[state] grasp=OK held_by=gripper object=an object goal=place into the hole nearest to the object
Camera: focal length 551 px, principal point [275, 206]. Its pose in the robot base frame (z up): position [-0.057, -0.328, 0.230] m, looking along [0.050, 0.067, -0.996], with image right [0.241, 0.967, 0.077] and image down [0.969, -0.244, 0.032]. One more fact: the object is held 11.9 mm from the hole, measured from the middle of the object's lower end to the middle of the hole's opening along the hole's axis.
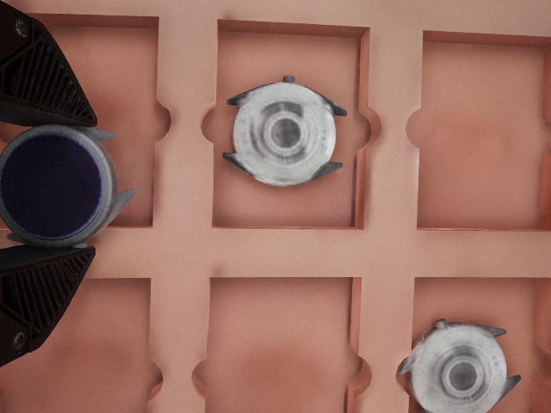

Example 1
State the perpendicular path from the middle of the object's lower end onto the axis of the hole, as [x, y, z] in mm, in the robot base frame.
[-23.1, 6.8, 0.0]

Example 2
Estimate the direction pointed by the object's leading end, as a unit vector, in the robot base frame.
[0.04, 0.12, -0.99]

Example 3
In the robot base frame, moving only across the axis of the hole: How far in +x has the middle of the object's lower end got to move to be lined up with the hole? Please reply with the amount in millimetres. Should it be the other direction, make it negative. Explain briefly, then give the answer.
Move down in the image ≈ -23.7 mm, along [0.90, -0.44, 0.00]
Move away from the camera ≈ 4.1 mm, along [-0.44, -0.90, 0.00]
x: -23.7 × 0.9 + 4.1 × -0.44 = -23.1 mm
Final answer: -23.1

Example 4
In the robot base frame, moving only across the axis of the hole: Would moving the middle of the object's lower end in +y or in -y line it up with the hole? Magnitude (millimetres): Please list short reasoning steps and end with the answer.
Move down in the image ≈ -23.7 mm, along [0.90, -0.44, 0.00]
Move away from the camera ≈ 4.1 mm, along [-0.44, -0.90, 0.00]
y: -23.7 × -0.44 + 4.1 × -0.9 = 6.7 mm
Final answer: +y, 6.7 mm

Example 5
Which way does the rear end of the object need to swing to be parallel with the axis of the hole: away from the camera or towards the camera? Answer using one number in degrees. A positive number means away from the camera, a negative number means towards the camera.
-7

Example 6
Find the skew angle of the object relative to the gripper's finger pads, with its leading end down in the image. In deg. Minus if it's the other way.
0

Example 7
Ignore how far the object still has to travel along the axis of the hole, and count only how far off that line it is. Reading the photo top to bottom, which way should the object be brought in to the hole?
Toward the top

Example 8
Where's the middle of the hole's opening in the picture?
[75, 122]

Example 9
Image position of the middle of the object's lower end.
[63, 186]

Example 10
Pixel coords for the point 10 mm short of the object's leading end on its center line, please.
[51, 186]

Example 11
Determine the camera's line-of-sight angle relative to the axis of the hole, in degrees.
17 degrees

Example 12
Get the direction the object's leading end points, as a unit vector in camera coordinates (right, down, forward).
[0.05, -0.02, 1.00]

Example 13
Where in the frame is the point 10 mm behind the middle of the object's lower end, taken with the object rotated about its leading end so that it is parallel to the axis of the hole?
[54, 186]

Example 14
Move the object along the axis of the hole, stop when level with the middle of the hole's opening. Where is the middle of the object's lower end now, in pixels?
[73, 186]

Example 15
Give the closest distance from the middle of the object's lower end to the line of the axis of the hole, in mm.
24.0 mm

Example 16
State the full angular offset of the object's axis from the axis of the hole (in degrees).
7 degrees
